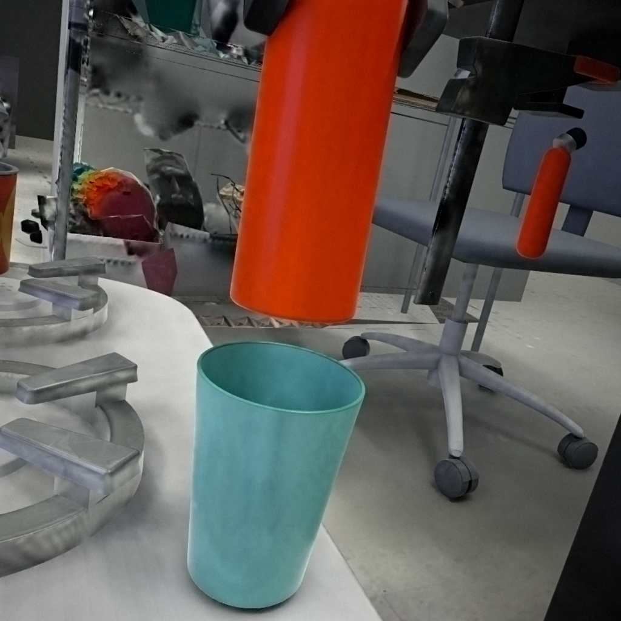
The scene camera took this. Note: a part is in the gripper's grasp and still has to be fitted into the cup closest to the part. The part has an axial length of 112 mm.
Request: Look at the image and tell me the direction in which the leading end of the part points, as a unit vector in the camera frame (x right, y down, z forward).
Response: [-0.16, 0.96, 0.21]
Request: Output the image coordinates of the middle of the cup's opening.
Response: [282, 372]
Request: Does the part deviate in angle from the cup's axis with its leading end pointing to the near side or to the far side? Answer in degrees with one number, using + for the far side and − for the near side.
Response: -4
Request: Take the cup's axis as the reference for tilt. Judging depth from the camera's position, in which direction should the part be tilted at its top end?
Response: Toward the camera's position
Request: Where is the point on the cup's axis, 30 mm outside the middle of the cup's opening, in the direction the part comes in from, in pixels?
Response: [301, 272]
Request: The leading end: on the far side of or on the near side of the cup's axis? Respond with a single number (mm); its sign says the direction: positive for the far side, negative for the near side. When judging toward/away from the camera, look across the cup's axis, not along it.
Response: -0.4
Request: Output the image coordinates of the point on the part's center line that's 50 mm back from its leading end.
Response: [321, 120]
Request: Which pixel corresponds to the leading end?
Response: [292, 306]
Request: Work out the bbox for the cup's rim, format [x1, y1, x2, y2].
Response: [201, 341, 361, 410]
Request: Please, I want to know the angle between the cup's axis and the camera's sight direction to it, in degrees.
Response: 68 deg
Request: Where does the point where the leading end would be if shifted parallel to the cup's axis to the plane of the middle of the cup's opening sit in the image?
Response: [279, 372]
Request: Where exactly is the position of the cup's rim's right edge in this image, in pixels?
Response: [362, 387]
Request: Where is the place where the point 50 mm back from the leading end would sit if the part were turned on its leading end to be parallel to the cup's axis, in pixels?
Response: [327, 120]
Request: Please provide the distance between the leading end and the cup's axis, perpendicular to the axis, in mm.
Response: 0.8 mm
